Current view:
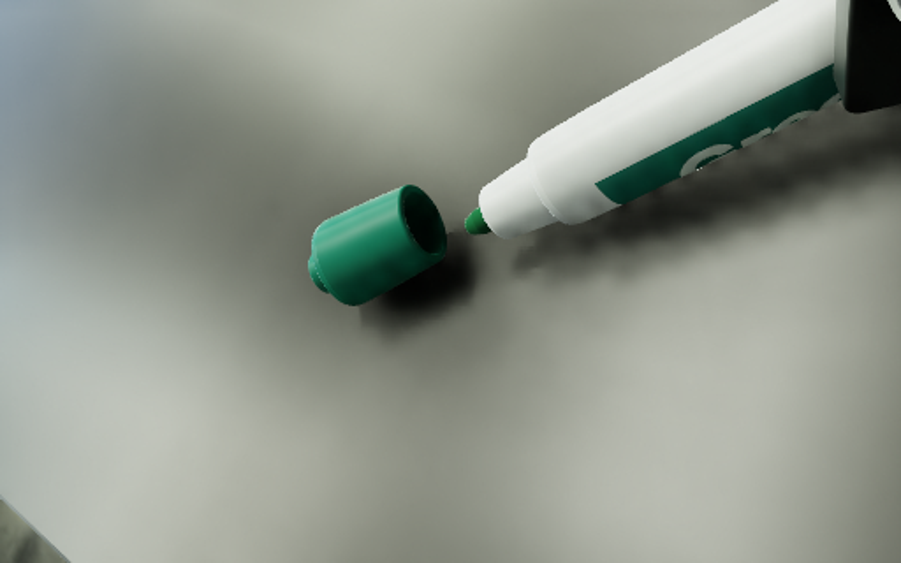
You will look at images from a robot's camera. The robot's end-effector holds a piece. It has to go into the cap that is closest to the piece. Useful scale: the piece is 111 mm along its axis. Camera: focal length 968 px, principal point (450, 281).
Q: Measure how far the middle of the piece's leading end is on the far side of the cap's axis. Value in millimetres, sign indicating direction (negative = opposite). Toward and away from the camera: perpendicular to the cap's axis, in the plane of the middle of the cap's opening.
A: -3.0
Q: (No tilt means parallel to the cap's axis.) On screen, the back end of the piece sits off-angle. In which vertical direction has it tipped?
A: Up
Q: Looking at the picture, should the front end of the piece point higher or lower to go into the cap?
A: higher
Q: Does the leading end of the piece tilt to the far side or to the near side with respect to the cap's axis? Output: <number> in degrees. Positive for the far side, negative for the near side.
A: 5
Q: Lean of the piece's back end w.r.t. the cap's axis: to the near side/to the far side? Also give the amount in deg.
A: 5 degrees to the near side
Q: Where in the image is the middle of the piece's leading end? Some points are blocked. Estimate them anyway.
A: (469, 227)
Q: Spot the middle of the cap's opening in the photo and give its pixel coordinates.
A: (424, 222)
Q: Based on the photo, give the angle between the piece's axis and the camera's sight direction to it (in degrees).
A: 58
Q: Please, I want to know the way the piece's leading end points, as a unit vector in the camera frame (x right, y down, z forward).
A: [-0.74, 0.36, 0.57]
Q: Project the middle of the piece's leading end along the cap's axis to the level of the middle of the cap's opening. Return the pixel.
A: (426, 246)
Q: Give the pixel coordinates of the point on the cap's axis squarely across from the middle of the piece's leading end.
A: (466, 203)
